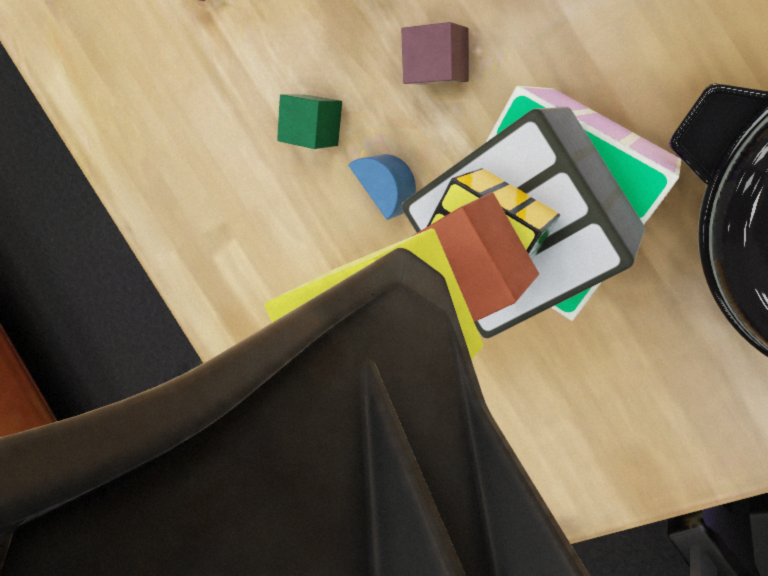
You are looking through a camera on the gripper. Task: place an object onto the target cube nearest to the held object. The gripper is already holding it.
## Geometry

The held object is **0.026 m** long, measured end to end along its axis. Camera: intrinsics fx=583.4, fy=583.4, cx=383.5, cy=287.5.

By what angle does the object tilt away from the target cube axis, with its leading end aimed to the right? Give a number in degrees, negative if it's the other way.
-0.2
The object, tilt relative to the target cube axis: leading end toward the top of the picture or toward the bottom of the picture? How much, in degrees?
0.1 deg down
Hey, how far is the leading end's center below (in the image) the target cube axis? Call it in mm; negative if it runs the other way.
0
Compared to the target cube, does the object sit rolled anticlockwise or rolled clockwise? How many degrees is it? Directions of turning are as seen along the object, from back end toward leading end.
7.5 deg clockwise
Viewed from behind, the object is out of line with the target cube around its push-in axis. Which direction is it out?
Clockwise
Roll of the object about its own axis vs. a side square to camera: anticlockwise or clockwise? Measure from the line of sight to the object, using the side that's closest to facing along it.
Clockwise
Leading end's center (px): [406, 305]
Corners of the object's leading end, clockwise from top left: [334, 268], [434, 226], [485, 345], [381, 374]
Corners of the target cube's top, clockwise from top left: [378, 255], [461, 205], [517, 303], [429, 344]
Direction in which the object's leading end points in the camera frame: [0.44, -0.28, 0.85]
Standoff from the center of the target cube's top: 22 mm
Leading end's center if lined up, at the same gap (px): [406, 306]
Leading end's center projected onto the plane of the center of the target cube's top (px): [445, 277]
